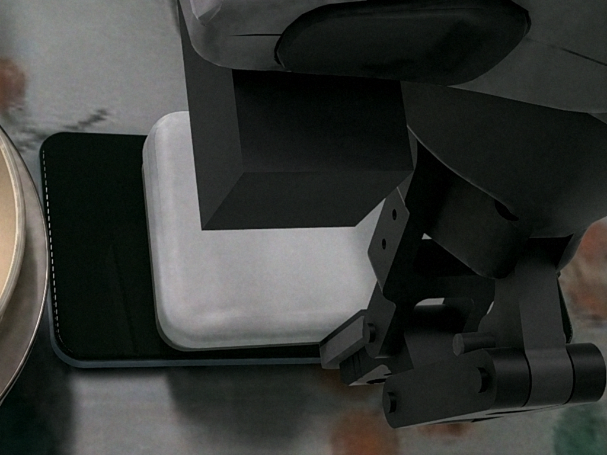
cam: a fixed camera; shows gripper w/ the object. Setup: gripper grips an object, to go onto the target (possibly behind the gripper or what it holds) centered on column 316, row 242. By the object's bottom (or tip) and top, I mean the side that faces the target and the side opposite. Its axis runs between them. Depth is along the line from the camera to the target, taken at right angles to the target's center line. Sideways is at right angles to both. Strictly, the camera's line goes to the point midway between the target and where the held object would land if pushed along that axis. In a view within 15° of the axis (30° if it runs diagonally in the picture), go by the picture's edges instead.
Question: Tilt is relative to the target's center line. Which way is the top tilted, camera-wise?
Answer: Toward the camera.

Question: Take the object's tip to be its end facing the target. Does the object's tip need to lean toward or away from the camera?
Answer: It needs to lean toward the camera.

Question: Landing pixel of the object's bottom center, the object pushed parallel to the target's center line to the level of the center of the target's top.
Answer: [309, 271]

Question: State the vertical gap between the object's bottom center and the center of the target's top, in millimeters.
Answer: 18.1 mm

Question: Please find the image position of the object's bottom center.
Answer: [329, 241]

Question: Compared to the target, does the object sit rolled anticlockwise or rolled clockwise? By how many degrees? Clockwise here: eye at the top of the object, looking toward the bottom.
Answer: anticlockwise, 1°

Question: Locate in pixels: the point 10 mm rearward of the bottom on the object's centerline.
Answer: [340, 230]

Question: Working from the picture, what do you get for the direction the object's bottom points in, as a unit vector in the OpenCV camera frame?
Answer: [-0.29, 0.32, 0.90]

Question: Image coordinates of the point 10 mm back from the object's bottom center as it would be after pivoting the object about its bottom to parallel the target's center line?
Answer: [341, 223]

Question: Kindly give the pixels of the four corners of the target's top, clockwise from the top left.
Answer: [36, 127], [523, 149], [581, 351], [55, 360]

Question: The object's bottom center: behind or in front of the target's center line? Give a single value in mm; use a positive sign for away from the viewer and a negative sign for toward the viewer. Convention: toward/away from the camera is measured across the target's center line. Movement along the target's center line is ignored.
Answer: -10.4

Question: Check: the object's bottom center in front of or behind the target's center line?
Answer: in front
